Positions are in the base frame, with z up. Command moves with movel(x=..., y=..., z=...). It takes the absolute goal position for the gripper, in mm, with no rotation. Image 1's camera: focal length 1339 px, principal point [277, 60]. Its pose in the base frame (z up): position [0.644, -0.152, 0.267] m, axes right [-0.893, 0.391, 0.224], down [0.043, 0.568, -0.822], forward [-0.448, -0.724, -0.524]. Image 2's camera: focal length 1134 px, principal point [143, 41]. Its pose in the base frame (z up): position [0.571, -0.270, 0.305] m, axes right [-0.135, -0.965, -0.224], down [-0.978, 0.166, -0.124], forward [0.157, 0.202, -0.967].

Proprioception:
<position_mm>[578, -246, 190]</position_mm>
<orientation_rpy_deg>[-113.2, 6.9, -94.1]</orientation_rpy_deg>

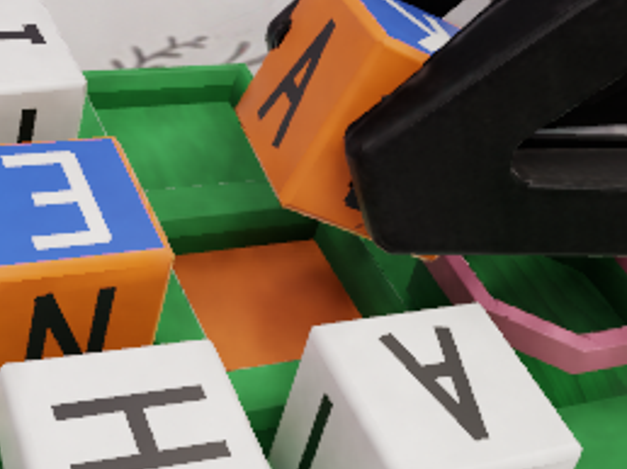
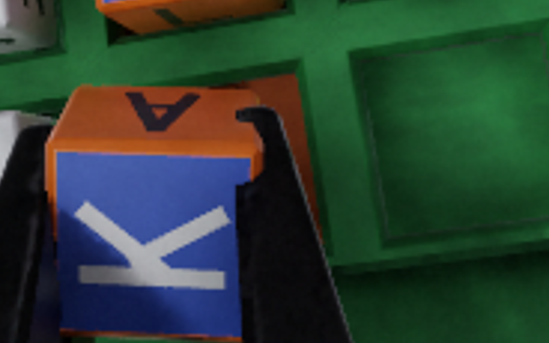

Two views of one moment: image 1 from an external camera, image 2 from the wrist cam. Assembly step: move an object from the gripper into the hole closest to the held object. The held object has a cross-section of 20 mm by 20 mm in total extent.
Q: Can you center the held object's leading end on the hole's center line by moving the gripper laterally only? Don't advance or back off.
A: movel(x=578, y=-250, z=190)

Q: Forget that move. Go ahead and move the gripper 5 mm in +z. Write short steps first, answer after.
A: Now at [578, -246, 190]
Move by [0, 0, 5]
x: 578 + 0 = 578
y: -246 + 0 = -246
z: 190 + 5 = 195
Final answer: movel(x=578, y=-246, z=195)
